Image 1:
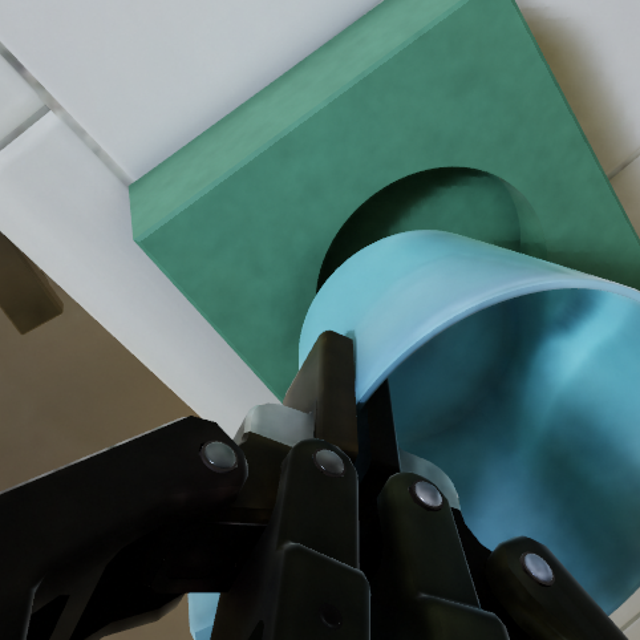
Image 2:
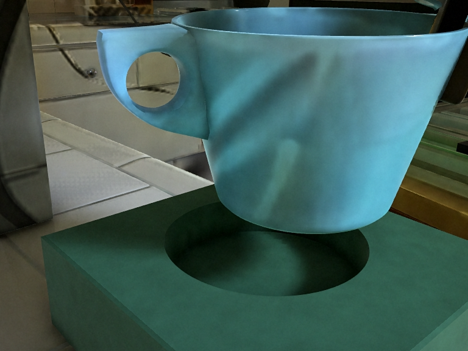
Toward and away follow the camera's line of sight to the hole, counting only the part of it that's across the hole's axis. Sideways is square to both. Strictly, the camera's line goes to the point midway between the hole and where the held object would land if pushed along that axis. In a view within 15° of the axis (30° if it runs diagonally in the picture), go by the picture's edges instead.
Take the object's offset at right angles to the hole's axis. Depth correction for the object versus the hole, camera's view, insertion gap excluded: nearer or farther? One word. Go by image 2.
nearer

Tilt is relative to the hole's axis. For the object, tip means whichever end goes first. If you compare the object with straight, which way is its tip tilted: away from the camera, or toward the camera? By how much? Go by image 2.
Away from the camera, 2.3 degrees

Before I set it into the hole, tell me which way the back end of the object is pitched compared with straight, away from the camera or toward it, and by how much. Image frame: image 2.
Toward the camera by 2.3°

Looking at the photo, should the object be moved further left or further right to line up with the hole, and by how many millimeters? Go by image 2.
Further left, 13.0 mm

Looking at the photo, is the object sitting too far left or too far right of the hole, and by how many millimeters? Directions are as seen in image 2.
Too far right, 13.0 mm

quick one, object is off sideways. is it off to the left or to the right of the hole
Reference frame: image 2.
to the right
